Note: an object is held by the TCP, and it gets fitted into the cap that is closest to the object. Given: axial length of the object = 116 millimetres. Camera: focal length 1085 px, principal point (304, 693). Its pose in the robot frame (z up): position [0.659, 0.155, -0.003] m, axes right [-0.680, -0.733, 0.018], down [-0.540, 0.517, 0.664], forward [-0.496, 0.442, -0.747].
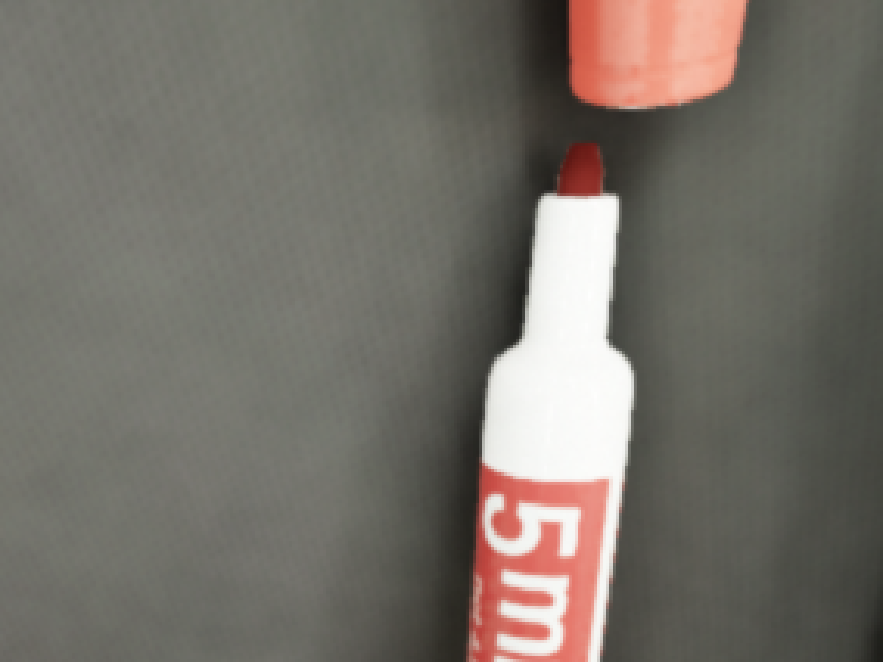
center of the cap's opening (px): (650, 86)
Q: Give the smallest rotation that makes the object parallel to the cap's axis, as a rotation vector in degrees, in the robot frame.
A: [-8, -11, 6]
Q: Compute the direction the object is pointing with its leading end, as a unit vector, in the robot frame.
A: [0.72, -0.66, -0.23]
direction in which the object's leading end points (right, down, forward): [-0.01, -0.88, -0.48]
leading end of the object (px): (583, 144)
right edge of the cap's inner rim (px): (721, 80)
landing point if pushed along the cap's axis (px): (586, 79)
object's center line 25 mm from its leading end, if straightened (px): (573, 360)
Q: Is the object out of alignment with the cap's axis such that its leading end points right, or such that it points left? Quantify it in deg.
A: 3° right
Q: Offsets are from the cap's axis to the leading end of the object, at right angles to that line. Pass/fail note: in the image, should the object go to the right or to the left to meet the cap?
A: To the right
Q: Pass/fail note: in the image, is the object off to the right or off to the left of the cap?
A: Off to the left
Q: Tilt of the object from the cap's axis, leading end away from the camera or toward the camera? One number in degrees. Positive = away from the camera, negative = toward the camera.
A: 14
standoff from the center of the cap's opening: 6.3 mm
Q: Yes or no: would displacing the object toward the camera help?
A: Yes
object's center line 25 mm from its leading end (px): (561, 377)
